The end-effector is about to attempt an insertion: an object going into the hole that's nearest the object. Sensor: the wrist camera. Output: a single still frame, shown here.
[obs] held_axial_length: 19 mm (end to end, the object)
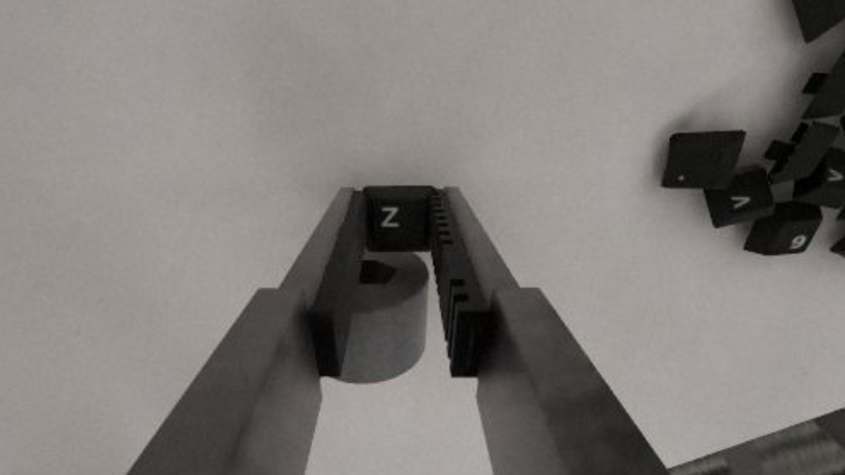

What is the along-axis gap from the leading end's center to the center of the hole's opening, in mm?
3.0
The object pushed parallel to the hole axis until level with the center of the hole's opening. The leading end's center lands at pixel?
(399, 263)
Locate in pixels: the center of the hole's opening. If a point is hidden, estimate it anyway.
(362, 271)
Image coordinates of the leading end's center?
(399, 254)
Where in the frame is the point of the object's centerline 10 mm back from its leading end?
(399, 220)
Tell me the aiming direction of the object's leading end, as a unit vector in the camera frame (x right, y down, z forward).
[0.01, 0.84, 0.54]
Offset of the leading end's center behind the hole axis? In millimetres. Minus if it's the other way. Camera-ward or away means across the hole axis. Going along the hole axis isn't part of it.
3.5
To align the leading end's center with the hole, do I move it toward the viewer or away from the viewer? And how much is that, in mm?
3.5 mm toward
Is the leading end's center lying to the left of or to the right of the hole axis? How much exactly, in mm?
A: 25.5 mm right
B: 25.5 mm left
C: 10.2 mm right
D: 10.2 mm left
C
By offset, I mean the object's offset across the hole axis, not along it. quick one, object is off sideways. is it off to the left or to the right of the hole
to the right
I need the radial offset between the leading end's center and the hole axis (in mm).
10.7
